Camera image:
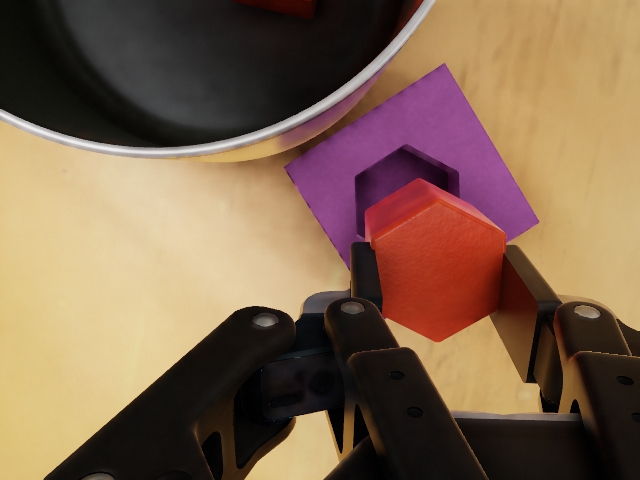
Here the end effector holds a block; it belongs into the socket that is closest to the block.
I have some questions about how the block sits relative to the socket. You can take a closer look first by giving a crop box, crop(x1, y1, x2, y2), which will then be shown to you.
crop(260, 100, 540, 380)
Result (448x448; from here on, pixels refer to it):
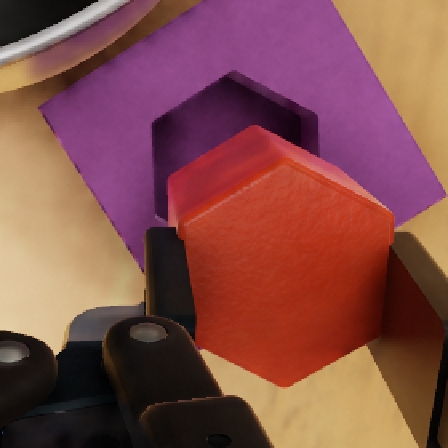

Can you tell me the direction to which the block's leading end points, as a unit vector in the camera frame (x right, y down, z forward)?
[0.03, -0.25, 0.97]

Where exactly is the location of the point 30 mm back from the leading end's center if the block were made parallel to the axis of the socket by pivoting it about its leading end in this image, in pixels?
(284,237)

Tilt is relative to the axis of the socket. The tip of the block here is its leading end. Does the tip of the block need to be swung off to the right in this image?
No.

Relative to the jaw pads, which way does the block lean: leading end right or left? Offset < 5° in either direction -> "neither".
neither

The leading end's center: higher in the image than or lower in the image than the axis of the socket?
lower

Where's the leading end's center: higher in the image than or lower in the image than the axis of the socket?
lower

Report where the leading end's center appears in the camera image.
(253,220)

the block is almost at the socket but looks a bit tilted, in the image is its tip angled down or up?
its tip is angled up.

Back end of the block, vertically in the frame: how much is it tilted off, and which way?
9°, down

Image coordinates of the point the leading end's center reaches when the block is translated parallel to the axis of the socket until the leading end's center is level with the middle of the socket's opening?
(245,216)

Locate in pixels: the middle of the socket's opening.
(236,167)

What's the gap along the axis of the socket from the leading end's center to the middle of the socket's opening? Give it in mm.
Can't tell exactly from nearly end-on: roughly 0 to 14 mm. A look from the side would settle it.
